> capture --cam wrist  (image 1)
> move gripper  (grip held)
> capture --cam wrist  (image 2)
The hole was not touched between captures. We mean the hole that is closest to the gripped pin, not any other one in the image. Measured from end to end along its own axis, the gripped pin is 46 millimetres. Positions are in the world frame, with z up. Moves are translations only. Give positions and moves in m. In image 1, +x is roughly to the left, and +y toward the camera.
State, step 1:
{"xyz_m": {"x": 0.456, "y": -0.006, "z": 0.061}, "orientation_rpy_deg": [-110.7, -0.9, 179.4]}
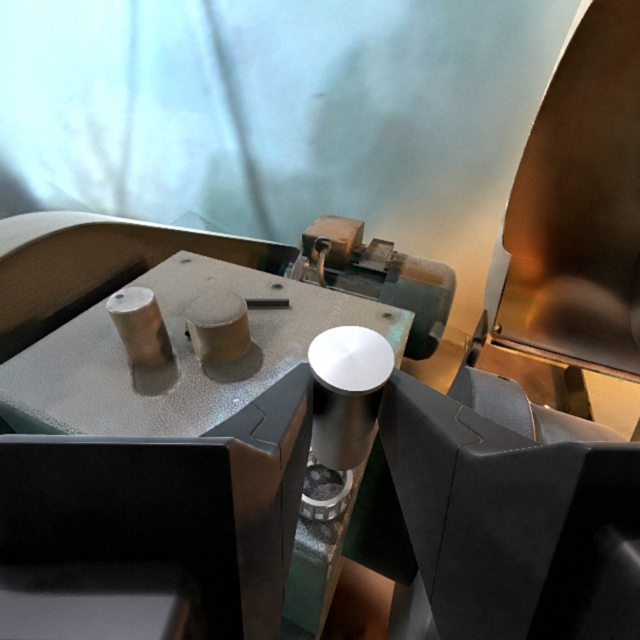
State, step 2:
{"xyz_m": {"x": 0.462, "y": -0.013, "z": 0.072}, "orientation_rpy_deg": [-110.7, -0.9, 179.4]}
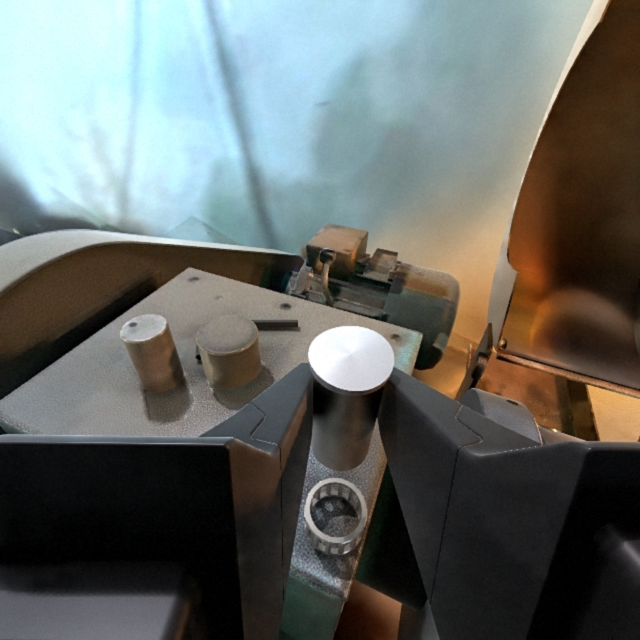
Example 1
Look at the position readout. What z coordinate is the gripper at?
0.072 m
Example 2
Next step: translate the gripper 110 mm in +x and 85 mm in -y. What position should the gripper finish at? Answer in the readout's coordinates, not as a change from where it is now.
{"x": 0.572, "y": -0.098, "z": 0.072}
